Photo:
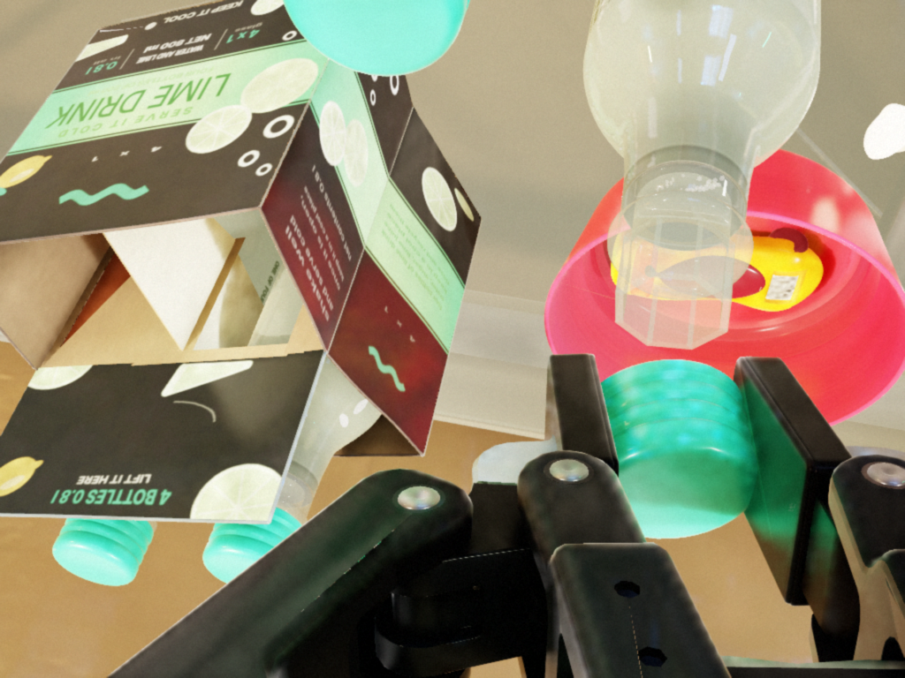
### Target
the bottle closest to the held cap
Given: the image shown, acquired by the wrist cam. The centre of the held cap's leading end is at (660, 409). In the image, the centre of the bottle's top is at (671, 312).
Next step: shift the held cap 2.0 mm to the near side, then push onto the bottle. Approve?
No. Swing the held cap's back end 13° left and 4° to the far side, pivoting on its leading end. Then make that move, and guide it straight on.
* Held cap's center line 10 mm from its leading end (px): (669, 460)
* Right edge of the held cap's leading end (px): (741, 405)
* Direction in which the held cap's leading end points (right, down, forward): [0.00, -0.73, 0.68]
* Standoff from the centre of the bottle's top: 19.3 mm
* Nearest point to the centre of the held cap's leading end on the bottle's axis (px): (661, 402)
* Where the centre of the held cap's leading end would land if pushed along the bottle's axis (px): (670, 319)
